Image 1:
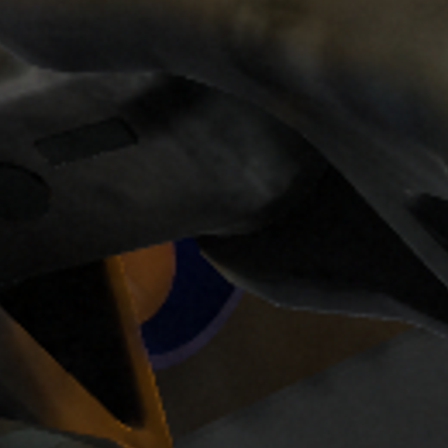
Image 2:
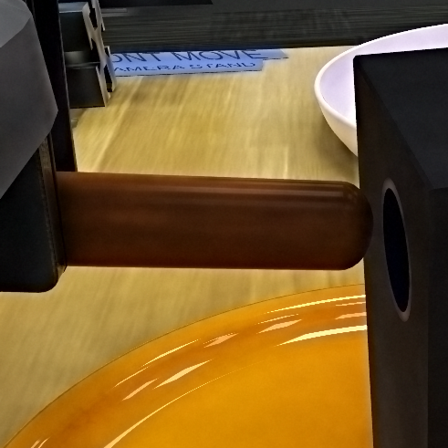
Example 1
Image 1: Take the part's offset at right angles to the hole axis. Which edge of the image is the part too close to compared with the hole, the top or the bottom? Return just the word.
bottom
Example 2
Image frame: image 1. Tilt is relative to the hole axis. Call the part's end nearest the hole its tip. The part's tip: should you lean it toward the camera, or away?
toward
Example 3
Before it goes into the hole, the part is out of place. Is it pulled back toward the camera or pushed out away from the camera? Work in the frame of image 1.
Pulled back
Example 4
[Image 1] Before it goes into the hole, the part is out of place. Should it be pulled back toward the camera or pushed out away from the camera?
Pushed out
